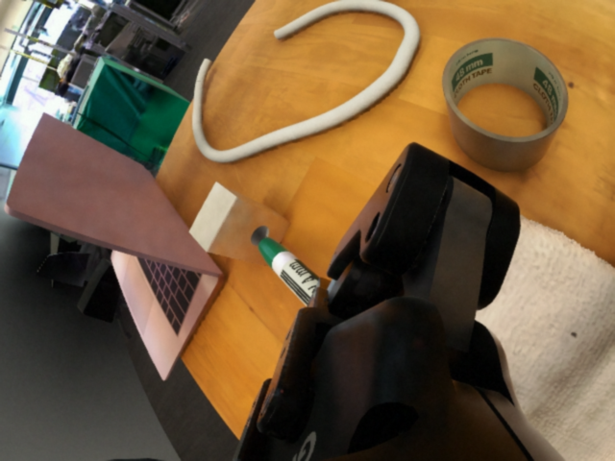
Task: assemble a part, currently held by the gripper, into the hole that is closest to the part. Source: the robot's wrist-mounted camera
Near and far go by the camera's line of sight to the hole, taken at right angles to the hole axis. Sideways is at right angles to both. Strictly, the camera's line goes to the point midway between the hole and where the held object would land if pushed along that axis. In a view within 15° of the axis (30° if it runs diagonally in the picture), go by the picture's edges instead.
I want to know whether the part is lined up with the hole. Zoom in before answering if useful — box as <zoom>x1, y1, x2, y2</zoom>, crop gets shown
<zoom>230, 210, 350, 330</zoom>
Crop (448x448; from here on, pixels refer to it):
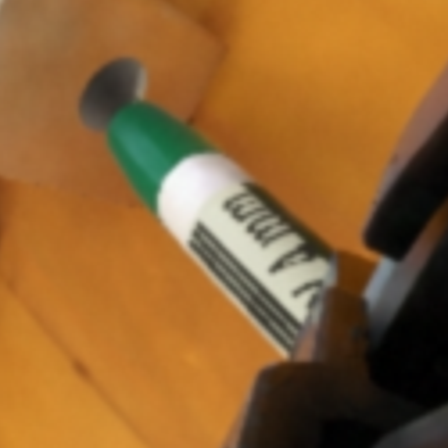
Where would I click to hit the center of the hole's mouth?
[113, 95]
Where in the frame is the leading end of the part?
[134, 129]
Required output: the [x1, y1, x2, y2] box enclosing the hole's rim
[78, 57, 147, 131]
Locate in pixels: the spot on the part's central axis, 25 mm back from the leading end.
[181, 178]
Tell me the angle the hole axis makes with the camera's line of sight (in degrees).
49.9
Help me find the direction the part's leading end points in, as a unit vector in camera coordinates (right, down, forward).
[-0.47, -0.33, 0.82]
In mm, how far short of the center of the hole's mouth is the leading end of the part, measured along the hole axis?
12.0 mm
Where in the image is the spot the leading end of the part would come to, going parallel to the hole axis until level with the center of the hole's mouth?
[101, 101]
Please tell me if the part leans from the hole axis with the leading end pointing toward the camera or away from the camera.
Away
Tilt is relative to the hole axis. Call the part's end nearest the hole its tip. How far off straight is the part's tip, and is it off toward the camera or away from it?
21.4°, away from the camera
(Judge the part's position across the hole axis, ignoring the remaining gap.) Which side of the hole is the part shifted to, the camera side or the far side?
The camera side, 1.9 mm.
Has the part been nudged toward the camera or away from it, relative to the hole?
Toward it
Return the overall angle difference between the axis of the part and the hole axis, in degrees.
21.7
